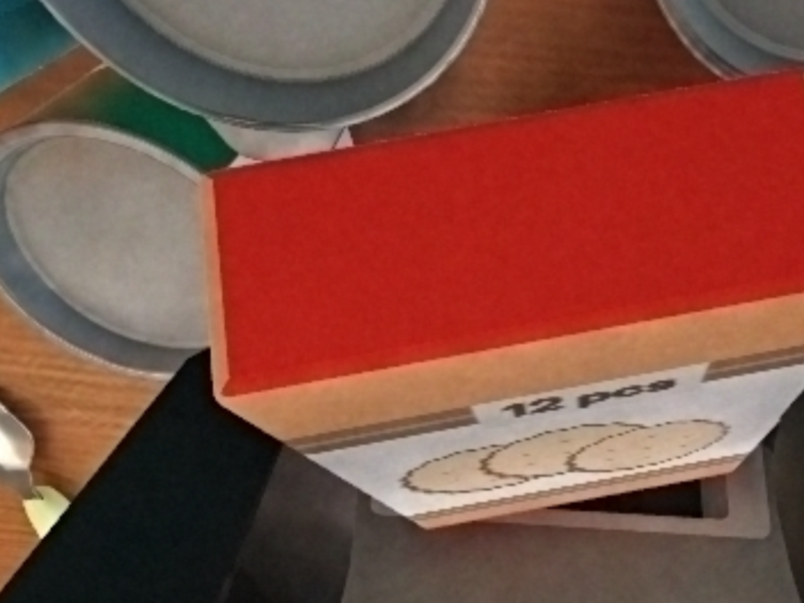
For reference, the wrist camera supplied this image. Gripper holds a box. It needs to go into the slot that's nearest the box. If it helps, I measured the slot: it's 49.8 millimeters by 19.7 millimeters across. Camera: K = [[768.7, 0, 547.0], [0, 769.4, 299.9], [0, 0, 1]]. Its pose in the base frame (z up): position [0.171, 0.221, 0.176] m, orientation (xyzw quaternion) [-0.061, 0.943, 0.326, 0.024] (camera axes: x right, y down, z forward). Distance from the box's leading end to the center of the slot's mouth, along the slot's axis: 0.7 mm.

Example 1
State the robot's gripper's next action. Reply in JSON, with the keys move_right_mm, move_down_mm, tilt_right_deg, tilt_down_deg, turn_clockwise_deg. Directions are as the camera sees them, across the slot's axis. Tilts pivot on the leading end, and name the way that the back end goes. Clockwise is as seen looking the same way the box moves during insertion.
{"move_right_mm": 0.1, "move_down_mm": 0.4, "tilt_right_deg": 0, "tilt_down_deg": 0, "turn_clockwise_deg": 14}
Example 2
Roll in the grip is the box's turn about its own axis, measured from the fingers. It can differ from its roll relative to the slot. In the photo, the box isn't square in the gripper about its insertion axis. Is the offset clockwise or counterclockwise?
Counterclockwise
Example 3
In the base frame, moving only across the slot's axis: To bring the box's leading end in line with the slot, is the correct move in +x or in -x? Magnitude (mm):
-x, 0.2 mm
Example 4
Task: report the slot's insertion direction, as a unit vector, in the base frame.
[-0.10, 0.87, -0.48]
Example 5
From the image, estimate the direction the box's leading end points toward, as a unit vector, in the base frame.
[-0.10, 0.87, -0.49]
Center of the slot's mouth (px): (565, 445)
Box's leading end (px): (564, 441)
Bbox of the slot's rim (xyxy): [401, 377, 728, 520]
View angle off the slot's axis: 13°
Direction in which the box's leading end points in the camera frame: [0.05, 0.39, 0.92]
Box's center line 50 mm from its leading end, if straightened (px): (547, 321)
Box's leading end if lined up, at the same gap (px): (565, 444)
